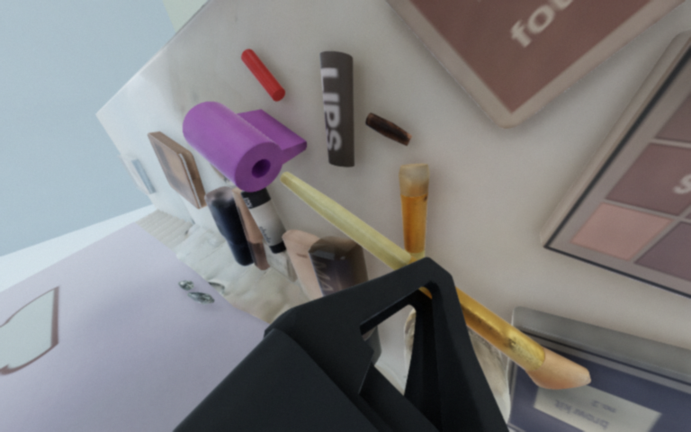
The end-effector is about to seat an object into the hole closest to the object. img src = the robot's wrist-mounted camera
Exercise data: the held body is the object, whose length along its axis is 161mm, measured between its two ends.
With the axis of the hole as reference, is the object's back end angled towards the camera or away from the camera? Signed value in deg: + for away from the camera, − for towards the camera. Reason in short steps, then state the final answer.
If it were straight, the object would be seen about 57° from end-on
It's seen about 59° from end-on
Its back end leans 59 - 57 = 2° away from the camera, so its leading end points towards the camera
Answer: +2
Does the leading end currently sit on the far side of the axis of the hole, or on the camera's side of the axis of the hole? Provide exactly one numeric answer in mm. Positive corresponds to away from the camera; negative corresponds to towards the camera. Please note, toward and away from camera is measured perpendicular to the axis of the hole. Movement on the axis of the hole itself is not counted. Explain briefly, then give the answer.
Leading end at [283, 176], hole at [261, 168]
Gap along the axis ≈ 11.2 mm
Pushed straight in, it lands at [269, 165]
Its miss has a component of 4.4 px away from the camera
Scale that way ≈ 1.18 px/mm
Offset = 4.4 / 1.18 = 3.7 mm
Answer: +3.7
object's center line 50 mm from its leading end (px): [355, 227]
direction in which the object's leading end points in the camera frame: [-0.80, -0.56, 0.19]
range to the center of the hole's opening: 12.6 cm
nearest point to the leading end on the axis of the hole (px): [275, 179]
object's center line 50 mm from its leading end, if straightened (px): [352, 230]
